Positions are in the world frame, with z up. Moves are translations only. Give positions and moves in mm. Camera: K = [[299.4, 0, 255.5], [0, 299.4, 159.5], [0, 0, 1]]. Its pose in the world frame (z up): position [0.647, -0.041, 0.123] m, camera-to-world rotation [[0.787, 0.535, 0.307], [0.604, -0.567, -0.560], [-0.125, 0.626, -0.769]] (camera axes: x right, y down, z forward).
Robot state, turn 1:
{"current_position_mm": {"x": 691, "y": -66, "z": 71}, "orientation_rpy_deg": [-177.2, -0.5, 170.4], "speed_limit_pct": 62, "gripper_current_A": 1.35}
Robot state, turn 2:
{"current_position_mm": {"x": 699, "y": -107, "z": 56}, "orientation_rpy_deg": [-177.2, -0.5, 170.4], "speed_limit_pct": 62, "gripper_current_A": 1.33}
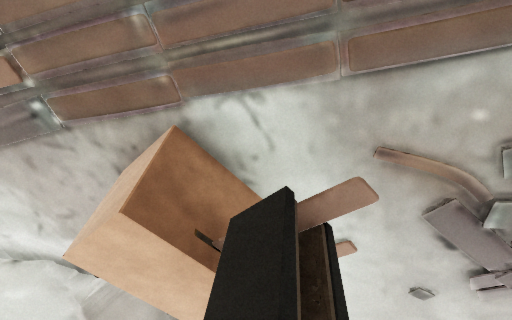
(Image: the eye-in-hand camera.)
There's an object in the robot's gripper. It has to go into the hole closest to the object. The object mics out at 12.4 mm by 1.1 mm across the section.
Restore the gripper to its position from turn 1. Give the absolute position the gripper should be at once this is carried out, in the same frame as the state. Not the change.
{"x": 691, "y": -66, "z": 71}
